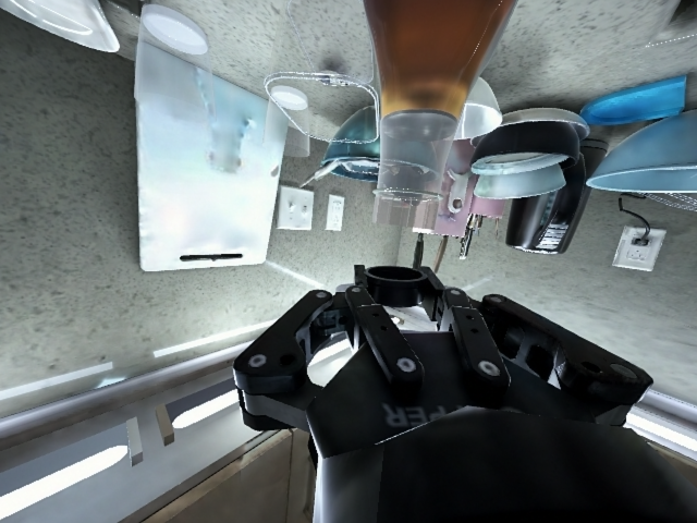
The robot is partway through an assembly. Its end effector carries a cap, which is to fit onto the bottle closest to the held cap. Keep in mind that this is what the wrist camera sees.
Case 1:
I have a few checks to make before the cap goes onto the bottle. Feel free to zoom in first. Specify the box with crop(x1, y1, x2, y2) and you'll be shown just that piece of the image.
crop(340, 180, 450, 290)
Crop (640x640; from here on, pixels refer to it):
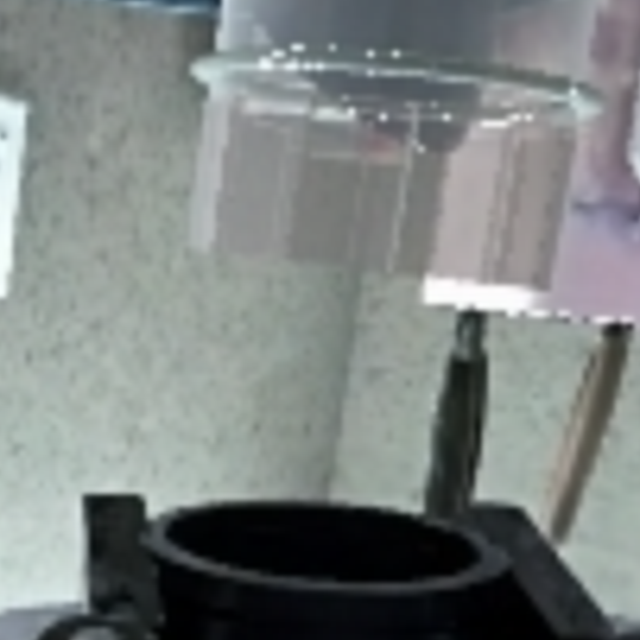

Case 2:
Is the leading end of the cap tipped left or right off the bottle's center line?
left

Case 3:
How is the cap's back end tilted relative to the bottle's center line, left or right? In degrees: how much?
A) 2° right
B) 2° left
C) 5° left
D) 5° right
D

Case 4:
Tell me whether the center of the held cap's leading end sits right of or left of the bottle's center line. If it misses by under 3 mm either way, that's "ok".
ok

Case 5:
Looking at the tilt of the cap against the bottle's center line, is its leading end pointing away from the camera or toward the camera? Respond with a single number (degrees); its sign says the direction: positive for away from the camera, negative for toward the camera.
-2

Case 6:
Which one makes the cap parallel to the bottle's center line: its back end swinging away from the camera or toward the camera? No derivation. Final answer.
toward
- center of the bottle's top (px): (366, 269)
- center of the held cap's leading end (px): (320, 538)
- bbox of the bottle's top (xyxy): [190, 248, 551, 291]
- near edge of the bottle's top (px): (366, 271)
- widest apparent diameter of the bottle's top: 364 px
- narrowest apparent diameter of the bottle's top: 5 px
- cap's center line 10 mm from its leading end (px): (314, 622)
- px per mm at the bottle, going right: 10.3
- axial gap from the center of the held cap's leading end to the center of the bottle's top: 30.8 mm
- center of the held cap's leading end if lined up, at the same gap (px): (319, 567)
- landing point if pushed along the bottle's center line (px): (362, 266)
